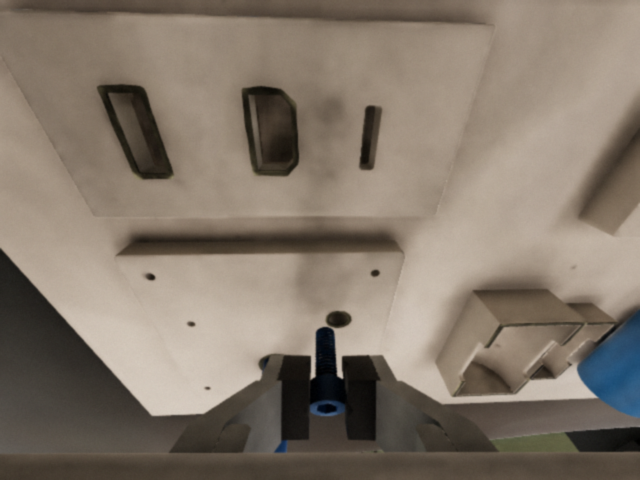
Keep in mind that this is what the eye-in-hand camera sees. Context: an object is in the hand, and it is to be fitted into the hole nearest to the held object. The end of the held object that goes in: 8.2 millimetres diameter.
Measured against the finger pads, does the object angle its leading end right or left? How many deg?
0°
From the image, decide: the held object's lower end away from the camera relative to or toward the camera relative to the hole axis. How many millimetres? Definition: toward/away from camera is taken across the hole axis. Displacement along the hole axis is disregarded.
4.3 mm toward
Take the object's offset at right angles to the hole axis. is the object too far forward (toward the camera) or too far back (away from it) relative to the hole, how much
too far forward, 4.3 mm
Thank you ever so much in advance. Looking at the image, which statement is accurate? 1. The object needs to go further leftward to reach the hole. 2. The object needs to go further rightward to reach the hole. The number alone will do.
2
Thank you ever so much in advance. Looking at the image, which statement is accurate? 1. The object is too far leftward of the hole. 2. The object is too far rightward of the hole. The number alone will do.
1
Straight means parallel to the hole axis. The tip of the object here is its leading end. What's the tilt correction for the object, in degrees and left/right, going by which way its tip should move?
2° left
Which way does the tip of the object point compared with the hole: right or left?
Right
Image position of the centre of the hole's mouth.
[338, 319]
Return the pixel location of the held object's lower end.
[325, 332]
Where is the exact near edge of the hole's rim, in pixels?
[337, 313]
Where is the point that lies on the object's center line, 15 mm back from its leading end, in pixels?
[326, 368]
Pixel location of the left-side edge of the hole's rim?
[329, 320]
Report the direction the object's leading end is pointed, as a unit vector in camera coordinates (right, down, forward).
[-0.01, -0.56, 0.83]
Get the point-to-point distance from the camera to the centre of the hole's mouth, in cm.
11.5 cm
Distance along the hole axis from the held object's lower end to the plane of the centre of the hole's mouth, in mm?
9.4 mm
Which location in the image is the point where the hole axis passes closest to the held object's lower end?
[340, 337]
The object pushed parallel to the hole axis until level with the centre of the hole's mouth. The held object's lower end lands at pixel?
[323, 315]
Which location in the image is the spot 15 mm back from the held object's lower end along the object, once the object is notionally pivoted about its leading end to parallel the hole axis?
[327, 367]
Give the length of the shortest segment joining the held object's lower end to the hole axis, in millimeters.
7.9
